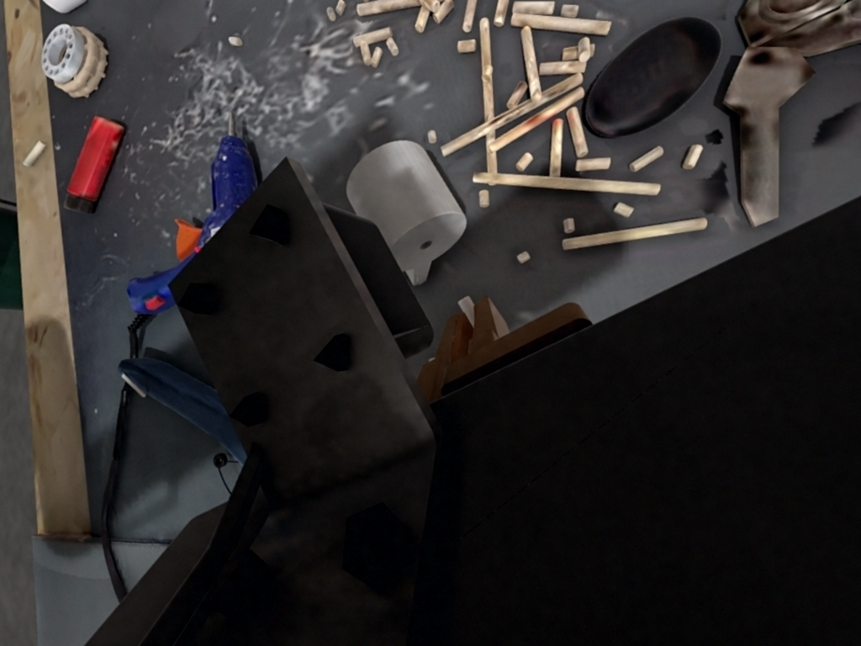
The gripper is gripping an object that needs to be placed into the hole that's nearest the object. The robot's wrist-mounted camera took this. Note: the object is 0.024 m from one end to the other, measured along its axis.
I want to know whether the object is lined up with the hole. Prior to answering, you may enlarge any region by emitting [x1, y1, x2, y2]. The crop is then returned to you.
[370, 200, 530, 360]
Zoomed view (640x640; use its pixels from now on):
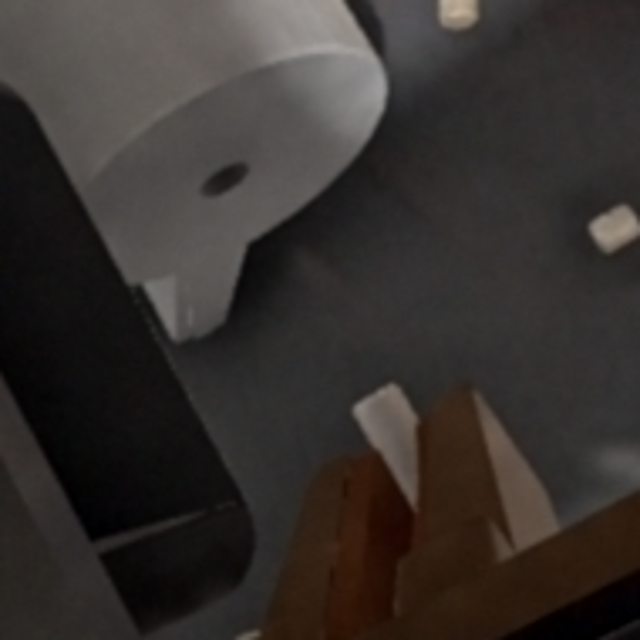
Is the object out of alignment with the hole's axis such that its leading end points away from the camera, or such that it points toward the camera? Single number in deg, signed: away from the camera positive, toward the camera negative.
-7
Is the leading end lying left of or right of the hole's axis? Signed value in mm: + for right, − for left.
2.2
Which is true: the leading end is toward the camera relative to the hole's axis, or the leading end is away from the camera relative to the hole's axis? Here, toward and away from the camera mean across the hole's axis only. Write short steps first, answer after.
Leading end at (374, 396), hole at (224, 180)
Gap along the axis ≈ 29.1 mm
Pushed straight in, it lands at (230, 147)
Its miss has a component of 24.8 px toward the camera
Scale that way ≈ 4.08 px/mm
Offset = 24.8 / 4.08 = 6.1 mm
Answer: Toward
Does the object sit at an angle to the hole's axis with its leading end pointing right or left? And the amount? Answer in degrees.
0°
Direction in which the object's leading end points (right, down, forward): [-0.50, -0.87, 0.06]
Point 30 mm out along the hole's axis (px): (365, 425)
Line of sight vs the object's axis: 86°
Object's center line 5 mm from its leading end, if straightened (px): (400, 441)
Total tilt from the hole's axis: 7°
